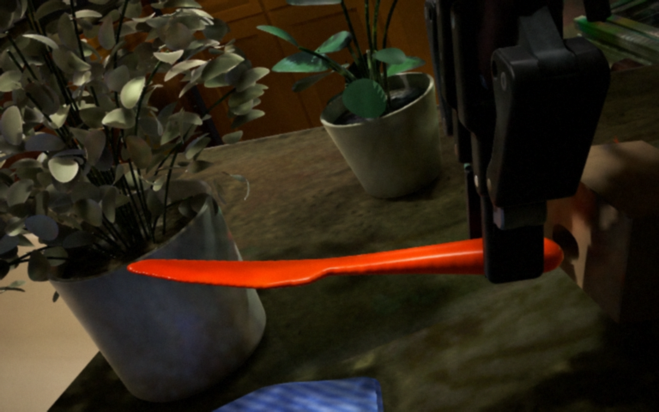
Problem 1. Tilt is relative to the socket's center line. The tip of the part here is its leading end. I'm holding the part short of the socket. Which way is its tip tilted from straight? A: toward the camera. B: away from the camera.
A
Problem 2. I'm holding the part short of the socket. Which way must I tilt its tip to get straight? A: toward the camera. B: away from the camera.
B
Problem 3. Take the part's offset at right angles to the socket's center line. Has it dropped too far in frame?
Yes
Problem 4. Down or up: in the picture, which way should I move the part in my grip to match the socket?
up
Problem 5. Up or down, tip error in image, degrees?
Down 4°
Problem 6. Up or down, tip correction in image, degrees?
Up 4°
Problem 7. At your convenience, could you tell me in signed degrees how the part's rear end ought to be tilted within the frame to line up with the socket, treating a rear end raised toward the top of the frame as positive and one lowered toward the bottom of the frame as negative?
-4°
